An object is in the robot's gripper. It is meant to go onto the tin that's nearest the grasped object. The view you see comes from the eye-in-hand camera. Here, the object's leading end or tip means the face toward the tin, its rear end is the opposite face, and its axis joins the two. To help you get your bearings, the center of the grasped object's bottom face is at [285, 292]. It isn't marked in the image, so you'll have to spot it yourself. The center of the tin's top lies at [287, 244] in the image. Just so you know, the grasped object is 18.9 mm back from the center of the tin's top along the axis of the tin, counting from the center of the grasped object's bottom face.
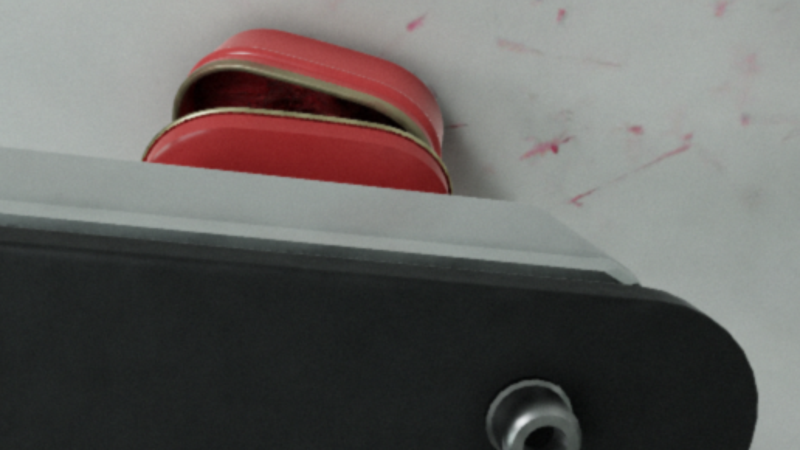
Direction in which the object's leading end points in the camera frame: [-0.03, -0.63, 0.78]
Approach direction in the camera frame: [0.25, -0.62, 0.74]
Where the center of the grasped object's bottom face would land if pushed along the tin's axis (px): [304, 249]

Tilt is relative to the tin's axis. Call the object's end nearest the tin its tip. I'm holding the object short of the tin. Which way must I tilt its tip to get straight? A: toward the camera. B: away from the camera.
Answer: A

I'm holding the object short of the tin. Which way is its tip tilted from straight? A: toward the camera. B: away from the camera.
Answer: B

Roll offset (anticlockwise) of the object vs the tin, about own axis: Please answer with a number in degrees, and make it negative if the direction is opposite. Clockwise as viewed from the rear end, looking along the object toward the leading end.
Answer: 0.3

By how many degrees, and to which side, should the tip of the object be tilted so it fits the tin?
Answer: 14.6° to the right

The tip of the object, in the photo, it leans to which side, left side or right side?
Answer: left

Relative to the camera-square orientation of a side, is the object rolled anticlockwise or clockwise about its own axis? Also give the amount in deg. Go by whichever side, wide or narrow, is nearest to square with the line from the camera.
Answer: Clockwise, 2.3°

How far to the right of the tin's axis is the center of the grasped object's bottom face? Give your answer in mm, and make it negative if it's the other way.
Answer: 6

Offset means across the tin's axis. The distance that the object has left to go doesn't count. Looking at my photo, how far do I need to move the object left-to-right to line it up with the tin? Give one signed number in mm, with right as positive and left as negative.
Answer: -6 mm
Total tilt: 16.1°
